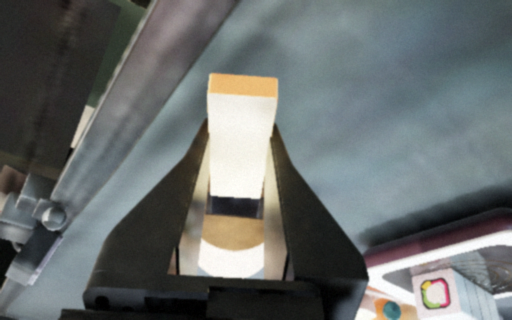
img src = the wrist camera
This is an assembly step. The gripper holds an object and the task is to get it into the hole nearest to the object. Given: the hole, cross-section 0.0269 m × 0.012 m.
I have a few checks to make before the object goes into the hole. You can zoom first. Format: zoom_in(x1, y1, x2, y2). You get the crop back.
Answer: zoom_in(130, 60, 380, 310)
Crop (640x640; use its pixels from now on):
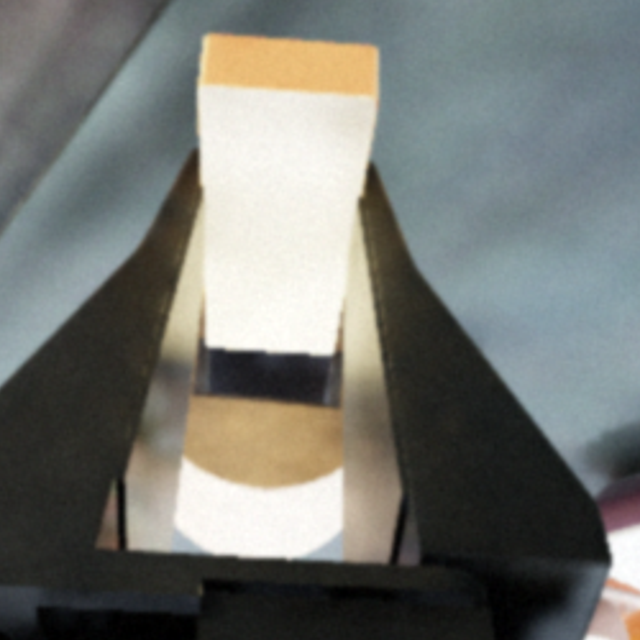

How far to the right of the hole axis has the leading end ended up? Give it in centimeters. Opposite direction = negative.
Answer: 0.0

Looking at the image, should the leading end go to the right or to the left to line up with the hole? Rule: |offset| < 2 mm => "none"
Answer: none

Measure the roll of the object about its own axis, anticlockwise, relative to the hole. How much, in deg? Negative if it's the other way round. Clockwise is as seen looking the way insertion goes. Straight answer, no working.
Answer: 2

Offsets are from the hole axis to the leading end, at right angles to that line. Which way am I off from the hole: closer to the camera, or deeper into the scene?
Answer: Closer to the camera.

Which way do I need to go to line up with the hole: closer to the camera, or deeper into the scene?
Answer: Deeper into the scene.

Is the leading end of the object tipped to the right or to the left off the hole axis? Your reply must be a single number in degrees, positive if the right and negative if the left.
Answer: 1

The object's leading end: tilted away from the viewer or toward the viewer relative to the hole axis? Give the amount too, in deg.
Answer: 2 deg away

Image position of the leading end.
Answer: [271, 329]

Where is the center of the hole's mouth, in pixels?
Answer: [269, 372]

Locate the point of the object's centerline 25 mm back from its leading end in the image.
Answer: [276, 261]

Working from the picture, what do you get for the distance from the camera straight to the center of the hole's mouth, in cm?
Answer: 23.8 cm

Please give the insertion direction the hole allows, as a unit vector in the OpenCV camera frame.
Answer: [-0.09, 0.57, 0.82]

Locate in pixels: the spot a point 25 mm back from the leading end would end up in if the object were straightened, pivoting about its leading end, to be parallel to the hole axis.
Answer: [278, 257]

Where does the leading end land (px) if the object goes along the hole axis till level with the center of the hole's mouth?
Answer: [265, 390]
